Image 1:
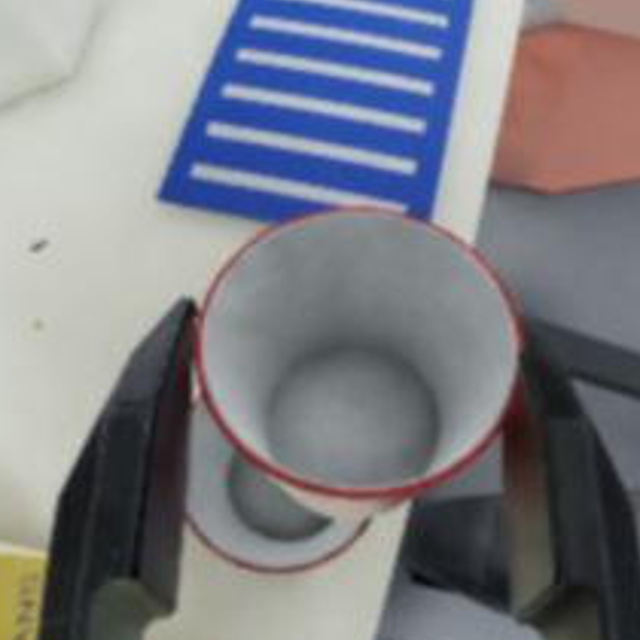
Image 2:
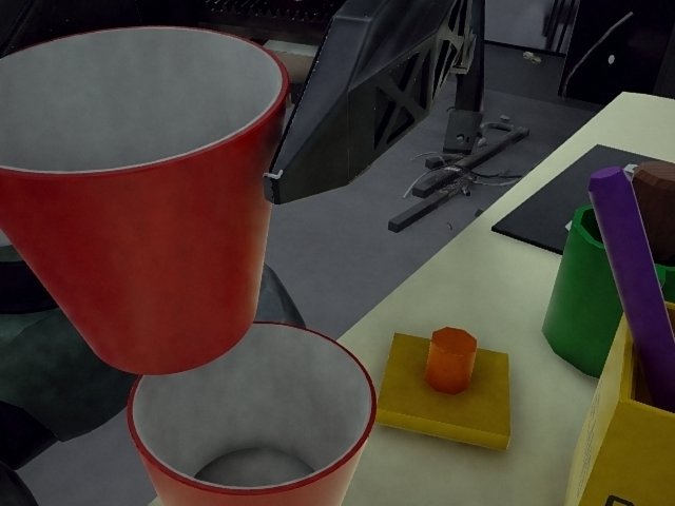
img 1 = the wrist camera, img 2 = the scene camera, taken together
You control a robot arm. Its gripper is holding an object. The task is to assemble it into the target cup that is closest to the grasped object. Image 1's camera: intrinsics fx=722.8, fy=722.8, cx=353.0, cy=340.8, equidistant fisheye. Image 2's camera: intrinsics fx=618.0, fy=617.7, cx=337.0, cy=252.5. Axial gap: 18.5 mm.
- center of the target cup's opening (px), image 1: [277, 464]
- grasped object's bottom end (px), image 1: [351, 444]
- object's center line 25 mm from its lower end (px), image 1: [355, 399]
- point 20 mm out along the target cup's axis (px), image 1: [270, 452]
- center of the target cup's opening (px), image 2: [255, 392]
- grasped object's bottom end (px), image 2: [173, 310]
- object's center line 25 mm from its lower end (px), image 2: [149, 213]
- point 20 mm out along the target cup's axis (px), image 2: [255, 318]
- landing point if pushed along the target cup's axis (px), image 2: [178, 377]
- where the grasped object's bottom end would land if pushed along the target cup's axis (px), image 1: [349, 456]
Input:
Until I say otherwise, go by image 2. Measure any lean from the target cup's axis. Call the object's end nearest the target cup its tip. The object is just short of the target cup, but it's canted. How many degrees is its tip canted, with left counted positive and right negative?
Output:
-6°
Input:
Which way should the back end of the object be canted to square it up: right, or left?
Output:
It should be canted right.
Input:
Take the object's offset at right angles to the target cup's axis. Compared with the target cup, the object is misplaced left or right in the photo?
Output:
Left
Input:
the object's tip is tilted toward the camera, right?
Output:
no
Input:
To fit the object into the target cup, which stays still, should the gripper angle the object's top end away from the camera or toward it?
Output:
Angle the top end 9 degrees away from the camera.
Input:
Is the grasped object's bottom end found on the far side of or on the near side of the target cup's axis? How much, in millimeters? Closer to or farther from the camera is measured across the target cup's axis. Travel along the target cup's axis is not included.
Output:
6.9 mm to the far side
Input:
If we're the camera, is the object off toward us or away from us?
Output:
away from us
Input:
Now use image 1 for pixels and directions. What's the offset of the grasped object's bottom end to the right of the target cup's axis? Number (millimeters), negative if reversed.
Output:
17.8
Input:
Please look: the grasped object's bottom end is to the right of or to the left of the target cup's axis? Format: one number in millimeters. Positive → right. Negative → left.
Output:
17.8
